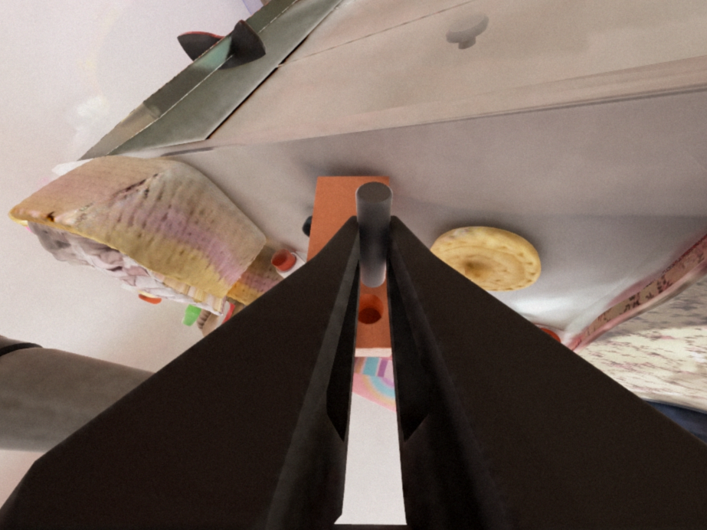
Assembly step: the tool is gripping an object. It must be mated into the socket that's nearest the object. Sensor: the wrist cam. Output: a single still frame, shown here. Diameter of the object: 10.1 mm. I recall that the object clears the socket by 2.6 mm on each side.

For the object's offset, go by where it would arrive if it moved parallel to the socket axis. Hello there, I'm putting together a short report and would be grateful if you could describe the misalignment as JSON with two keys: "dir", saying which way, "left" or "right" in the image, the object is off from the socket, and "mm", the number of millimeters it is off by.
{"dir": "right", "mm": 2.3}

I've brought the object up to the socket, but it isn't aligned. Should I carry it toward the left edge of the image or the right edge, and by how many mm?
The left edge, 2.3 mm

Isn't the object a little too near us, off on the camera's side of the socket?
No

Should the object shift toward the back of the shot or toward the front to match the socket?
Toward the front

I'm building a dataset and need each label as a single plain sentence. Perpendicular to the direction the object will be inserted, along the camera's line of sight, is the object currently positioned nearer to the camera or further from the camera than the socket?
It is positioned further from the camera.

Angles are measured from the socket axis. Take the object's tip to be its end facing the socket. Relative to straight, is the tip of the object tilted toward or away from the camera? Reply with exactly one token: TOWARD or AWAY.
TOWARD
